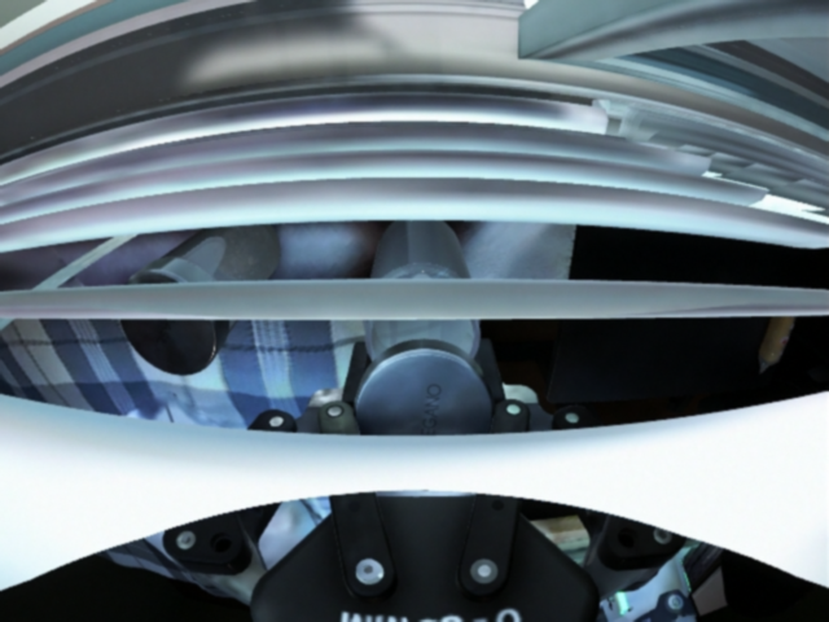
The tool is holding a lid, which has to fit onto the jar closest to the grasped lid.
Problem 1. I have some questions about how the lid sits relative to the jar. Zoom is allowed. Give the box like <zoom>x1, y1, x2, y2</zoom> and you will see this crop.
<zoom>310, 210, 590, 490</zoom>
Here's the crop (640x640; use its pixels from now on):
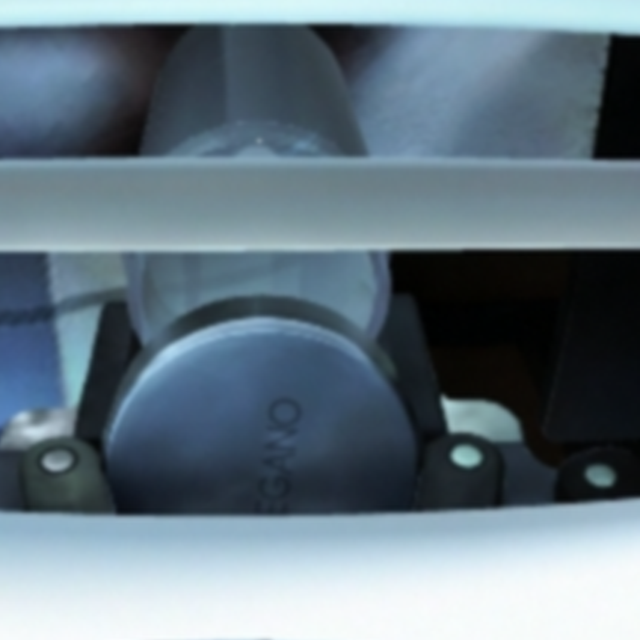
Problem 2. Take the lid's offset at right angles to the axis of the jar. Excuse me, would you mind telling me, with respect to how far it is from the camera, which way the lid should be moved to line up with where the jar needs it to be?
Nearer the camera
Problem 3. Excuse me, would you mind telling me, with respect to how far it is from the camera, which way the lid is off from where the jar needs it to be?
Too far from the camera
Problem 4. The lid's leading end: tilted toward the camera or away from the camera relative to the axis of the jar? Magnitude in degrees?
15° away
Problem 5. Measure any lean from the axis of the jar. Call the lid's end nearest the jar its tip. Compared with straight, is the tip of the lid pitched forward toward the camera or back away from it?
The tip is pitched back away from the camera.
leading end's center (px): (261, 435)
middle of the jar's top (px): (258, 296)
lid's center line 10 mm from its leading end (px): (262, 465)
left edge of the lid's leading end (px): (112, 440)
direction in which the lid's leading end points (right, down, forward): [0.00, -0.21, 0.98]
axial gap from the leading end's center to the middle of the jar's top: 8.0 mm
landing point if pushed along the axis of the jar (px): (260, 403)
